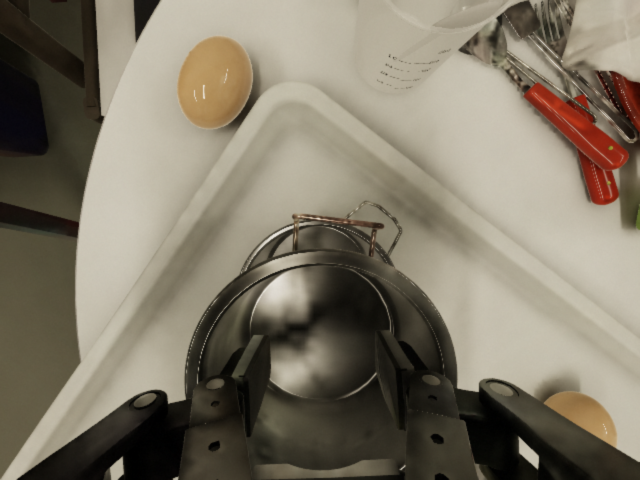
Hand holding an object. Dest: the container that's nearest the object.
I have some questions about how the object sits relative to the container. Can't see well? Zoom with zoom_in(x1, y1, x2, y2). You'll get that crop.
zoom_in(150, 130, 500, 480)
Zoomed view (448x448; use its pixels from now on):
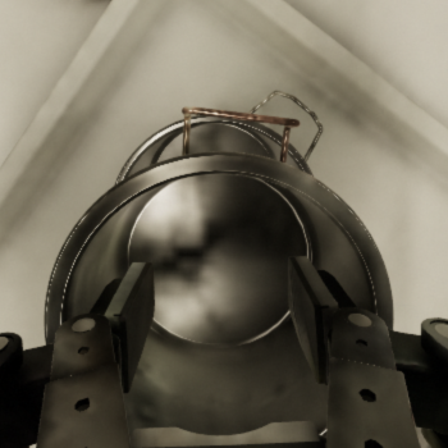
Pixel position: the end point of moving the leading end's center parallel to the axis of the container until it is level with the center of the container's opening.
[217, 249]
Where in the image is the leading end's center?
[217, 259]
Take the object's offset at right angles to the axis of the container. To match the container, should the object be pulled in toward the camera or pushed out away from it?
Pulled in
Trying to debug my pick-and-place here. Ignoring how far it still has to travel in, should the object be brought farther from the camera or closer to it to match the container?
Closer
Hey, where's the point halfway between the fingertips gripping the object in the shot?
[219, 275]
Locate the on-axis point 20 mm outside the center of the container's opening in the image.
[217, 240]
